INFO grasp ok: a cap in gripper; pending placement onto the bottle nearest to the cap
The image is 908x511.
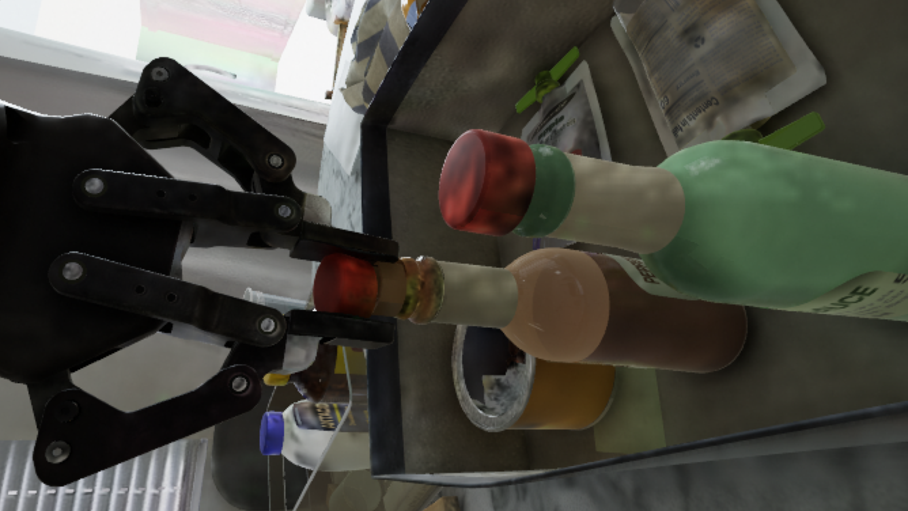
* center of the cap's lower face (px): (358, 292)
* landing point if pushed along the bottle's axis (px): (371, 294)
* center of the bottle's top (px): (371, 287)
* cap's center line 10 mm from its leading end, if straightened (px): (333, 290)
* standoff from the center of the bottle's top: 4.9 mm
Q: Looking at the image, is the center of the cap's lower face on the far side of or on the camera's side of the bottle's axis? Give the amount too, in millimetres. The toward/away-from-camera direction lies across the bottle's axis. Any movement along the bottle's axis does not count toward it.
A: camera's side, 0.4 mm
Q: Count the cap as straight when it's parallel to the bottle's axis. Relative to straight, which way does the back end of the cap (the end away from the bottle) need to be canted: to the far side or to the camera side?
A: Far side
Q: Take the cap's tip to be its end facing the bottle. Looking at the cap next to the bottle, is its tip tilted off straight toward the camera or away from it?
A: Its tip is tilted off away from the camera.
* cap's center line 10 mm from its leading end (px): (335, 288)
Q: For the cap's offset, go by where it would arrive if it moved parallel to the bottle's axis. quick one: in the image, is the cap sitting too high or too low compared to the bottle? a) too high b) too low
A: b
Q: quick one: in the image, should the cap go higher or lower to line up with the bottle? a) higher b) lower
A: a
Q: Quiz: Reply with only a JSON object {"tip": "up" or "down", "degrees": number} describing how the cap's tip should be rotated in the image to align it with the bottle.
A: {"tip": "up", "degrees": 5}
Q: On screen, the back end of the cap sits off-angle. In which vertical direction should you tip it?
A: Down
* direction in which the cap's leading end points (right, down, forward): [0.81, 0.23, 0.54]
